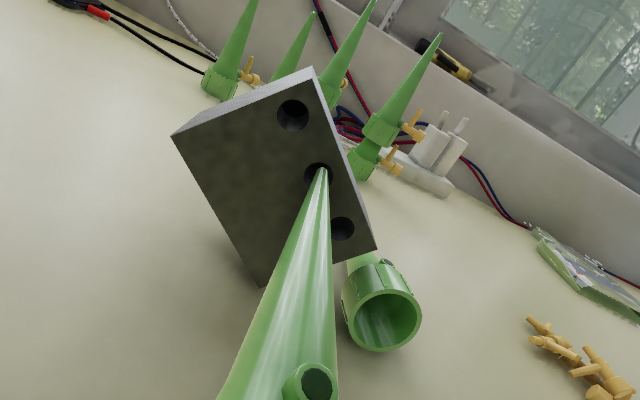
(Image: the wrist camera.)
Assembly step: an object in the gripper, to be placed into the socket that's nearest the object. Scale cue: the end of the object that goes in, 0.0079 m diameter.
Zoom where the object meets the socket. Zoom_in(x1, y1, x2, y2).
zoom_in(230, 110, 350, 230)
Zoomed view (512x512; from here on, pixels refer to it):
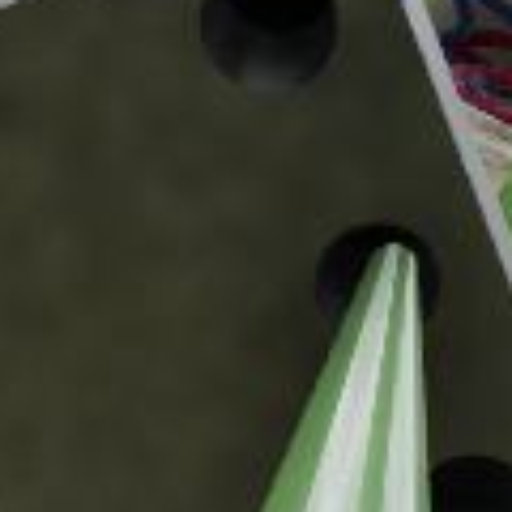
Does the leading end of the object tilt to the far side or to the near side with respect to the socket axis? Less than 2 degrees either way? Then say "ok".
Near side
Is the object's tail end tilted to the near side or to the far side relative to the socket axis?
Far side
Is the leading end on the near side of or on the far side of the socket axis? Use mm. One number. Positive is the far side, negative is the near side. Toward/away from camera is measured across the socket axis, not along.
-3
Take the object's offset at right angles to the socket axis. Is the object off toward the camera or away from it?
toward
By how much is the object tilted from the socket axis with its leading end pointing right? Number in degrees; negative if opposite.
+7
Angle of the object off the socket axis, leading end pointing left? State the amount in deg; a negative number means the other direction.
-7
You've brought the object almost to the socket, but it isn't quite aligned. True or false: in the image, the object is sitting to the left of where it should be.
False
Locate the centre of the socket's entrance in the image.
[377, 283]
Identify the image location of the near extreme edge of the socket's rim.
[374, 223]
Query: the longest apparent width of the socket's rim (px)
128
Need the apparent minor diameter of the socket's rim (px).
118
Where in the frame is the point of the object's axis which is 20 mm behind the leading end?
[367, 406]
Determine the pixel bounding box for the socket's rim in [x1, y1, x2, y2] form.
[314, 223, 441, 342]
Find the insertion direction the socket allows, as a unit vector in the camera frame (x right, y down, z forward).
[-0.02, -0.43, 0.90]
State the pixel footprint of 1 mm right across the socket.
12.3
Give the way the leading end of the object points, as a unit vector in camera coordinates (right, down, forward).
[0.10, -0.57, 0.81]
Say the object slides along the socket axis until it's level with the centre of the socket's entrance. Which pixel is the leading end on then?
[394, 248]
